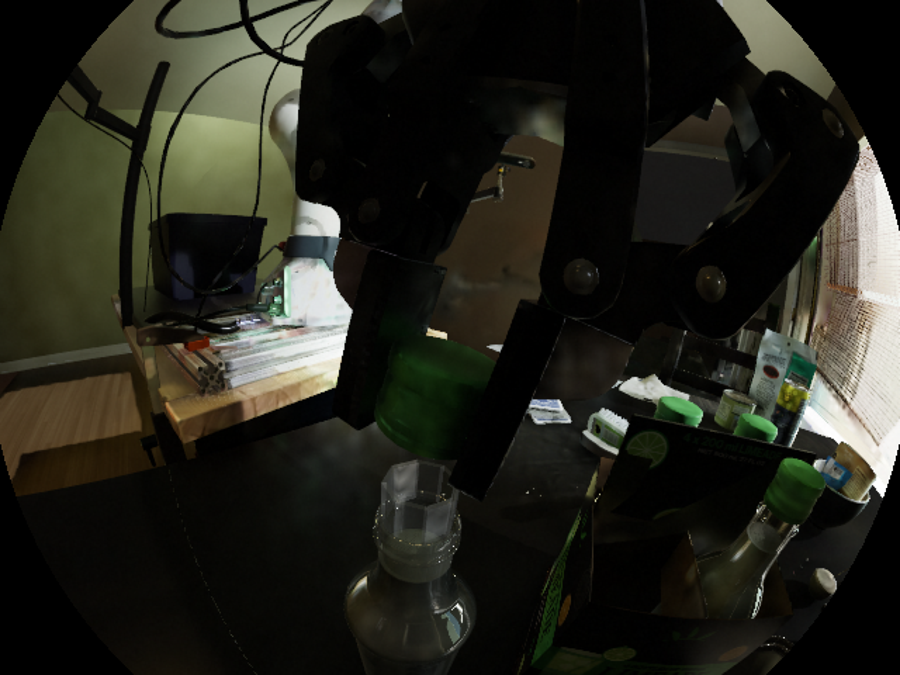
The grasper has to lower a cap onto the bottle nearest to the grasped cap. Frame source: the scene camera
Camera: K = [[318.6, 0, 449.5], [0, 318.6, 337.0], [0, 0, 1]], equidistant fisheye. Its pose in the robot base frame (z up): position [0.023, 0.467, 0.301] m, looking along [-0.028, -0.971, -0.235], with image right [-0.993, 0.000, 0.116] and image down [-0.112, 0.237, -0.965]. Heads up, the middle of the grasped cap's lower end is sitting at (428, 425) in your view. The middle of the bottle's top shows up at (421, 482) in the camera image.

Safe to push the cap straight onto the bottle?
Not yet. Tilt the cap's top 12° left, pivoting on its bottom. Then slide it straight on.

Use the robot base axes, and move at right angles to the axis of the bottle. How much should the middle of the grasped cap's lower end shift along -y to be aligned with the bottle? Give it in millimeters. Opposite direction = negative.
+0.2

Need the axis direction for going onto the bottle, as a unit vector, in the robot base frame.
[0.00, 0.00, -1.00]

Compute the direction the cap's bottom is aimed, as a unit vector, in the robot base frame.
[0.20, -0.02, -0.98]

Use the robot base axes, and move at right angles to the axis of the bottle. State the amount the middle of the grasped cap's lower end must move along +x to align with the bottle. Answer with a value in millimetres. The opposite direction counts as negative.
+0.2
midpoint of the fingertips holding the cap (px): (420, 441)
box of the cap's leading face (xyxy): [373, 396, 480, 461]
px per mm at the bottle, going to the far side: 2.5
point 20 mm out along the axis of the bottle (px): (428, 414)
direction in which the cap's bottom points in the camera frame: [-0.31, 0.92, 0.24]

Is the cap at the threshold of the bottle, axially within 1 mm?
no
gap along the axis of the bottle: 17.4 mm
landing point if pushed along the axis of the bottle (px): (422, 483)
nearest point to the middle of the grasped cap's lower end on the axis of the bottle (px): (427, 424)
